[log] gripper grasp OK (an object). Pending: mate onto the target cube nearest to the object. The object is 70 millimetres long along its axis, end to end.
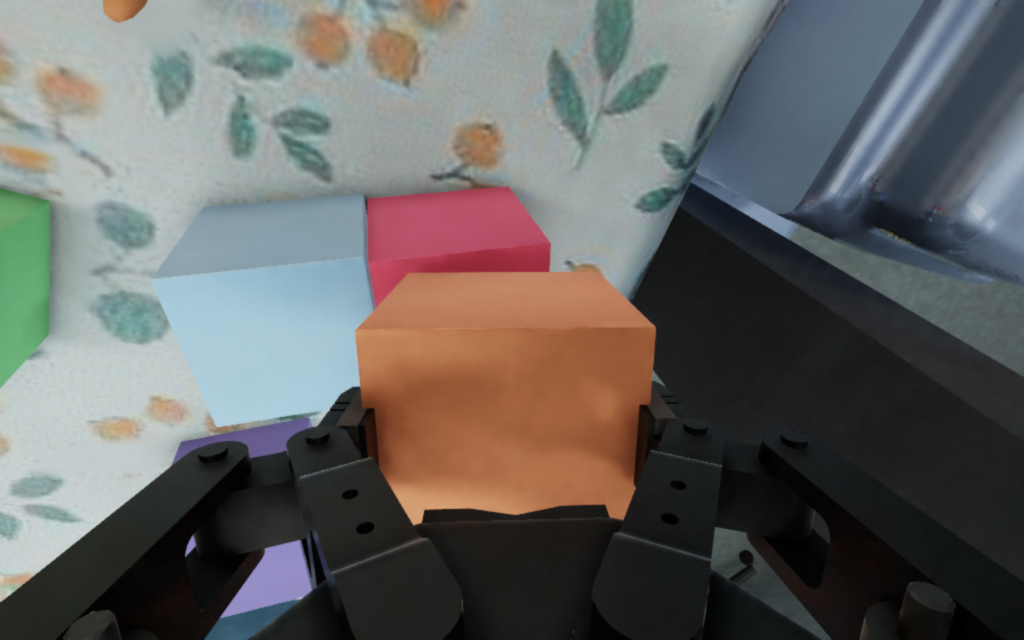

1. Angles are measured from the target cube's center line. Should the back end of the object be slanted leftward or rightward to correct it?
It should be slanted rightward.
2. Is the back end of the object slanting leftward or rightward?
It slants leftward.
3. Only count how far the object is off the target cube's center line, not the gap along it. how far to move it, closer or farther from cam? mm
closer, 3.2 mm
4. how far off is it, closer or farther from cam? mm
farther, 3.2 mm
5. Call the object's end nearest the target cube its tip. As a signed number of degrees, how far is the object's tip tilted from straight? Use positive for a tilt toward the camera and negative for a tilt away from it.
-20°
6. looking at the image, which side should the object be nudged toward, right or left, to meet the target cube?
left
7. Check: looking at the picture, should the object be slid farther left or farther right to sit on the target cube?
Farther left
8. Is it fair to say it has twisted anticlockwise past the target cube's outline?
No
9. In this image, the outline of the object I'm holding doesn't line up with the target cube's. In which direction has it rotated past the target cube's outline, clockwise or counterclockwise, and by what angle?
Clockwise, 2°.
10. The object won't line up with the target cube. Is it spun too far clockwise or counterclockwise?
It's spun 2° too far clockwise.
